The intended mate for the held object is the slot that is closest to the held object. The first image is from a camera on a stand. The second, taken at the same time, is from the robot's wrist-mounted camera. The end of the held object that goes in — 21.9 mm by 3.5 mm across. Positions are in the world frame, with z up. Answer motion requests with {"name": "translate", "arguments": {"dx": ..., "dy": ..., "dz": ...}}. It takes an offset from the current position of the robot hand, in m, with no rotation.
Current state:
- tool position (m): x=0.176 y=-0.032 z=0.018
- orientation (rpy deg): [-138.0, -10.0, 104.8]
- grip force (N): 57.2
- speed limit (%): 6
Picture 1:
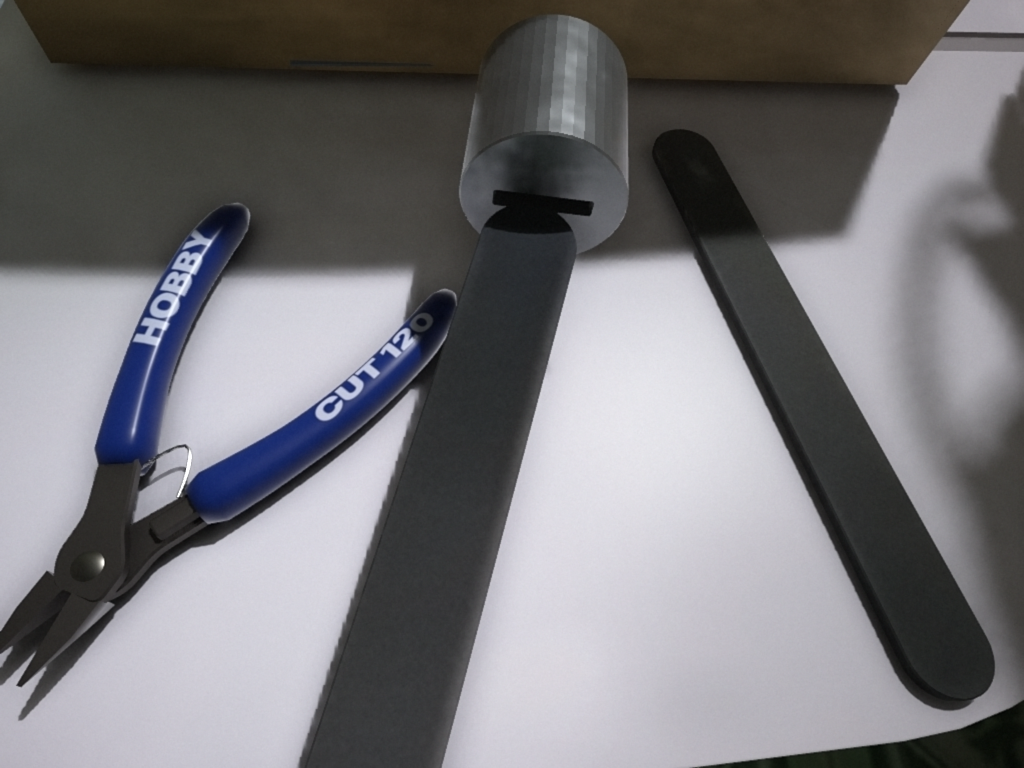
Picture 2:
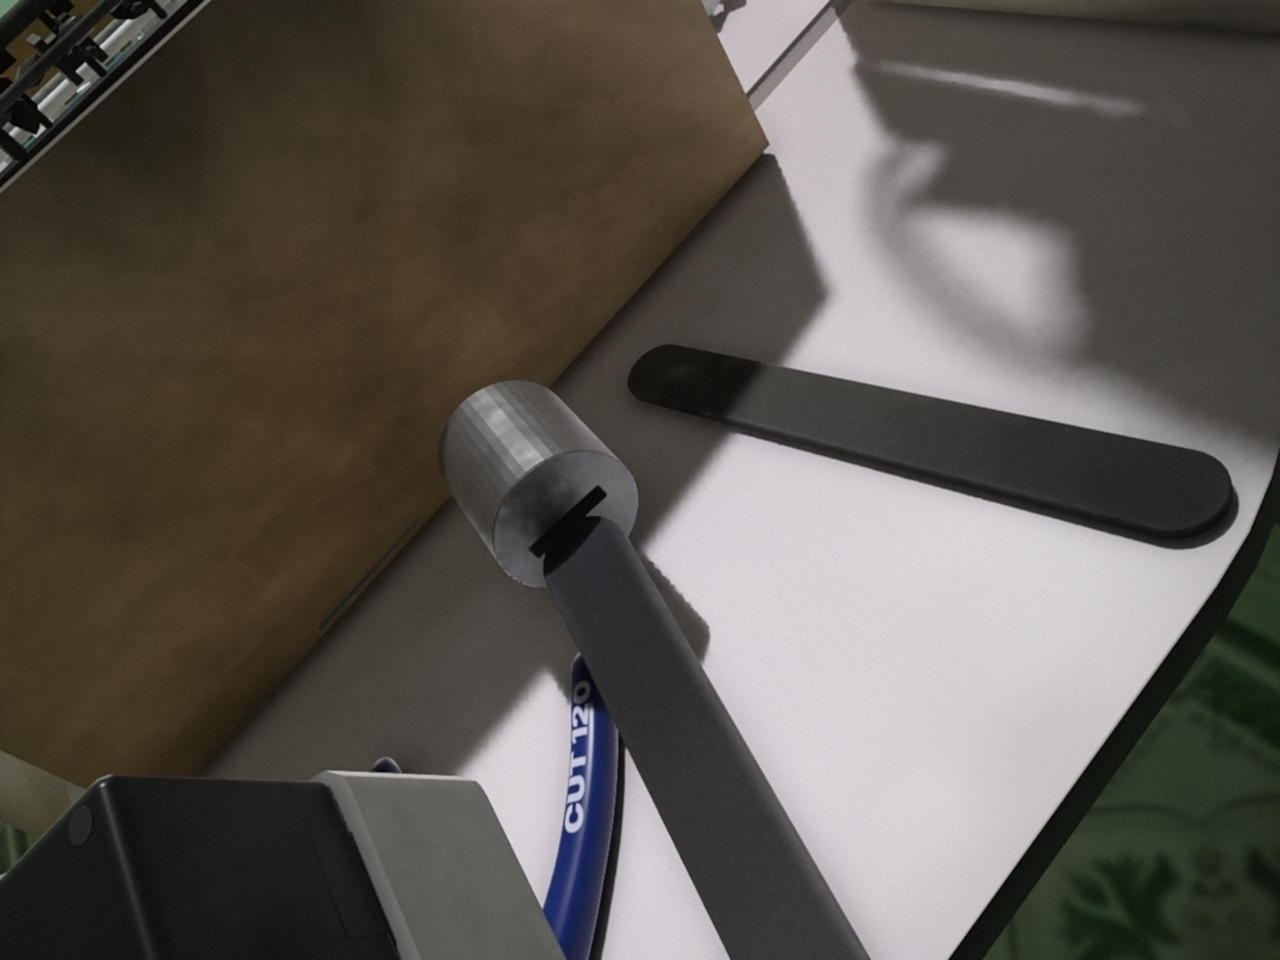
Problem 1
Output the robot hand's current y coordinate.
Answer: -0.032

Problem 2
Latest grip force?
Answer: 57.2 N
